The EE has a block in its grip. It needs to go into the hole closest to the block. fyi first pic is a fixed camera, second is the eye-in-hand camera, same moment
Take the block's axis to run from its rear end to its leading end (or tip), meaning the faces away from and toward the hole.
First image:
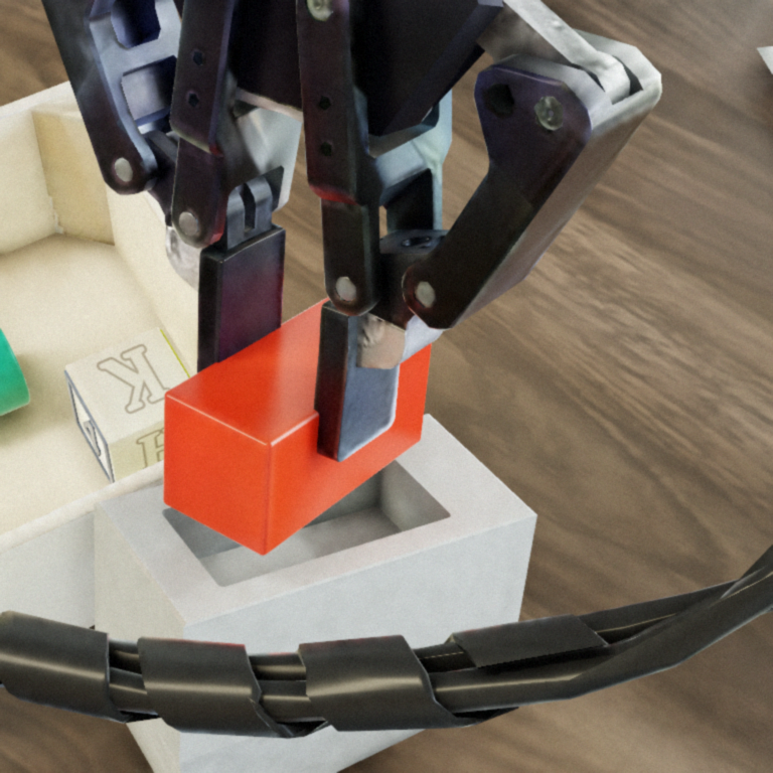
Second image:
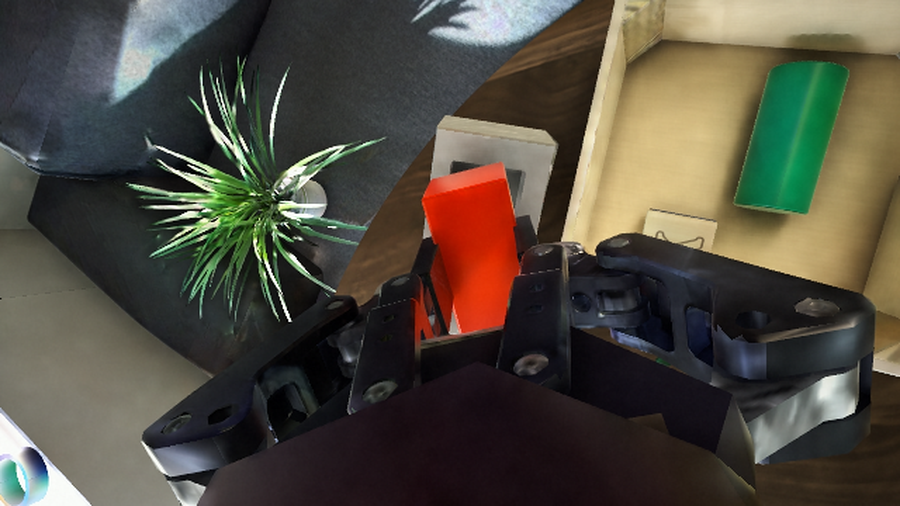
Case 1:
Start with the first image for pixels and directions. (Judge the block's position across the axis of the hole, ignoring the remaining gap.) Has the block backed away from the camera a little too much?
Yes

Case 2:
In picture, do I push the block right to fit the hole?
Yes

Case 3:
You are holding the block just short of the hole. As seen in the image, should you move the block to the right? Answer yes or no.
Yes

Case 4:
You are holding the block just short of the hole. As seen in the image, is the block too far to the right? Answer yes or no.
No

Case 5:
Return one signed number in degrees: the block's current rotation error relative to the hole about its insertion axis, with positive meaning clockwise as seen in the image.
-23
